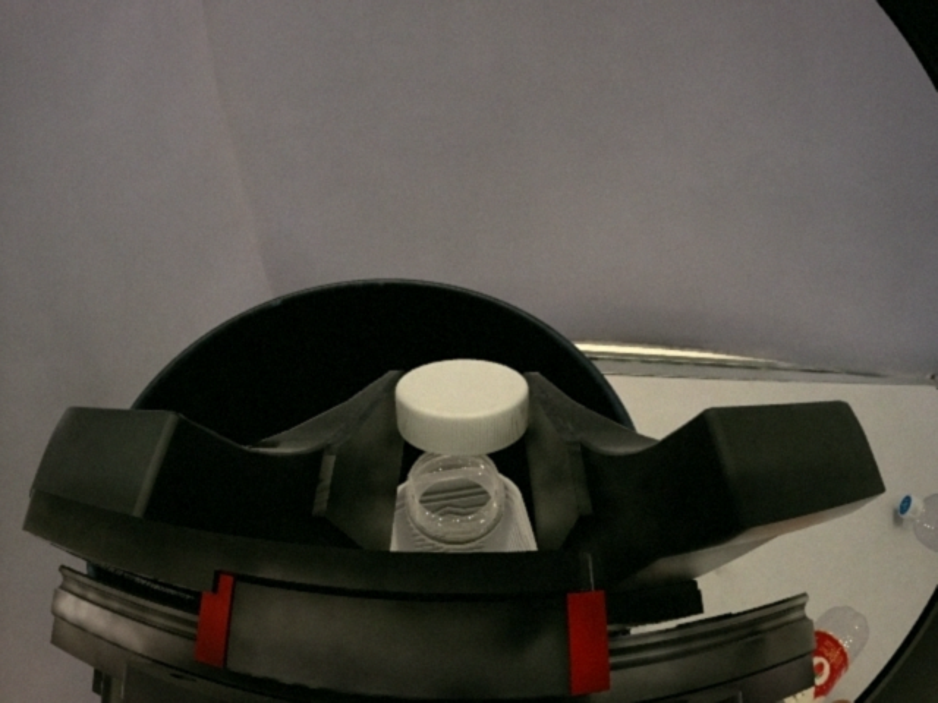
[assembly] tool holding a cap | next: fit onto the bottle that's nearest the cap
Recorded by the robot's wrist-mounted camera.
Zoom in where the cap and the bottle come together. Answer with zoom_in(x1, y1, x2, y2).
zoom_in(340, 320, 600, 580)
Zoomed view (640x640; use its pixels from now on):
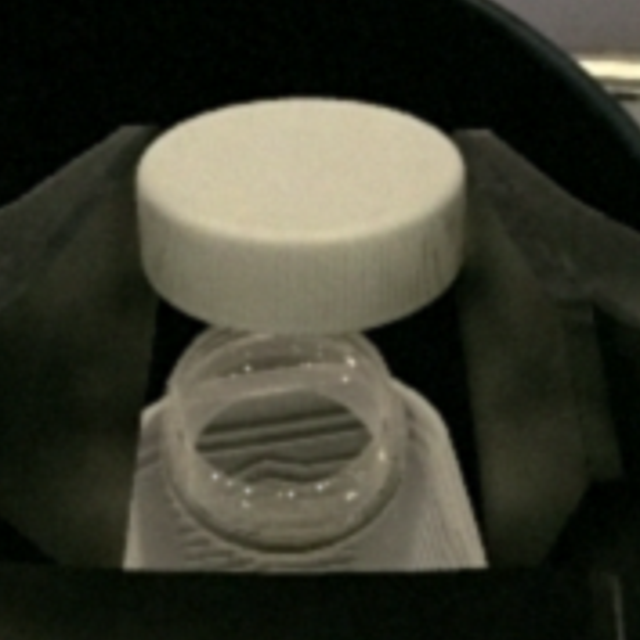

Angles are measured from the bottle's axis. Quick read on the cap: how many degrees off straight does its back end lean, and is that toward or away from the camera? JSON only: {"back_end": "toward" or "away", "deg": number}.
{"back_end": "away", "deg": 23}

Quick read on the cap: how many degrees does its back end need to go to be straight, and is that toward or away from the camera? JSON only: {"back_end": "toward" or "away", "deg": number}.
{"back_end": "toward", "deg": 23}

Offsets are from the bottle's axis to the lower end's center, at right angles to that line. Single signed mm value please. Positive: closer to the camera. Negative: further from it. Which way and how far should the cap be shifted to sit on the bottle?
-2
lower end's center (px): [302, 248]
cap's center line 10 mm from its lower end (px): [300, 176]
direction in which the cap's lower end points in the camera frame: [0.01, 0.93, 0.36]
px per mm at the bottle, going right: 6.5
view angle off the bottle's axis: 30°
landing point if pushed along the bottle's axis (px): [306, 404]
